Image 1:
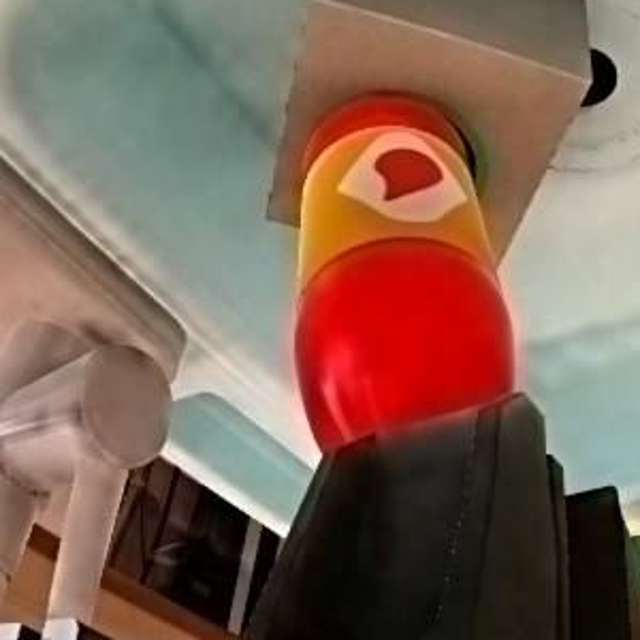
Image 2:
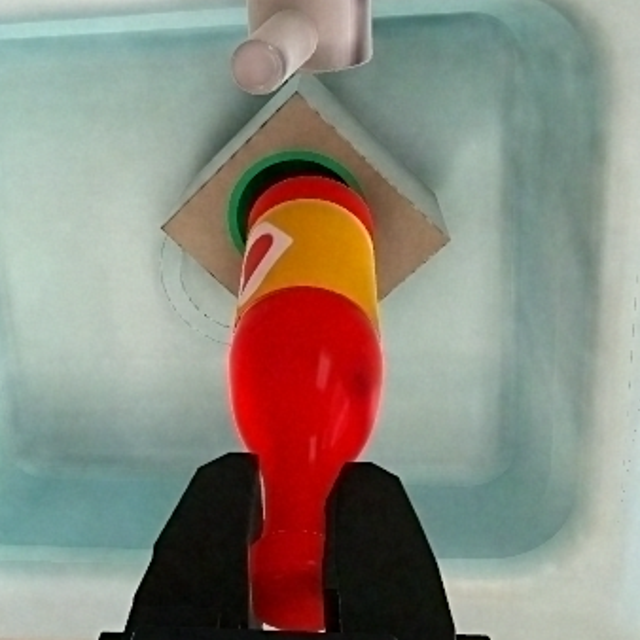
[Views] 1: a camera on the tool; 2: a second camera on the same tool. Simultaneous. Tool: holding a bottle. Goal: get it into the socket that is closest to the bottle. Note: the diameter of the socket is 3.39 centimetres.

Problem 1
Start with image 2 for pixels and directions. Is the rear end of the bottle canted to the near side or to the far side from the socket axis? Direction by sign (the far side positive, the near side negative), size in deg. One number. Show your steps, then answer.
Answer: If it were straight, the bottle would be seen about 20° from end-on
It's seen about 34° from end-on
Its rear end leans 34 - 20 = 14° to the far side, so its leading end points to the near side
Answer: +14
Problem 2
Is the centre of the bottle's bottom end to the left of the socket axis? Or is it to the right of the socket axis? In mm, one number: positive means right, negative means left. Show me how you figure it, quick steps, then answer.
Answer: Leading end at x=309, y=226, socket at x=297, y=218
Gap along the axis ≈ 4.8 mm
Pushed straight in, it lands at x=310, y=220
Its miss has a component of 13.2 px right
Scale that way ≈ 3.63 px/mm
Offset = 13.2 / 3.63 = 3.6 mm
Answer: +3.6
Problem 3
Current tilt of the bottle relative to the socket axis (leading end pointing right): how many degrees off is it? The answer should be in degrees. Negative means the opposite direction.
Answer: -3
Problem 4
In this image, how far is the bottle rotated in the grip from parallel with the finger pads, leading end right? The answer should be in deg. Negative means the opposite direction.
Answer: 0
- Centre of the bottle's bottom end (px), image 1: x=384, y=167
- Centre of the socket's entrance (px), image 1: x=395, y=167
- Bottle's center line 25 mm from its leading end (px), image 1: x=392, y=237
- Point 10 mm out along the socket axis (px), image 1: x=388, y=197
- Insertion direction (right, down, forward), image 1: [0.05, -0.78, 0.62]
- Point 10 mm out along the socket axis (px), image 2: x=295, y=231
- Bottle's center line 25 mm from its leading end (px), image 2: x=308, y=282
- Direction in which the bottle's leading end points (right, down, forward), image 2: [0.10, -0.52, 0.85]
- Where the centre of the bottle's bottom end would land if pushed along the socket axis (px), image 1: x=388, y=154
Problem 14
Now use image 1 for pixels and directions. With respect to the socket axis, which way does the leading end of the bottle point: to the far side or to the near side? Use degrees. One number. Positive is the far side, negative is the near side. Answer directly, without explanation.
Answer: +10
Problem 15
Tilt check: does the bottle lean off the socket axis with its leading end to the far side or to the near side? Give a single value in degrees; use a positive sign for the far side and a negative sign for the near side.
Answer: +10
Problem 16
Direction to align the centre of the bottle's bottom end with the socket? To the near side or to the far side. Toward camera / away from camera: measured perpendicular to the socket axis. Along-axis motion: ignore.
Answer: Far side
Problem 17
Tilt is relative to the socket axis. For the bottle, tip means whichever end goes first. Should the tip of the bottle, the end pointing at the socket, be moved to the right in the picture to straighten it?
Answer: Yes
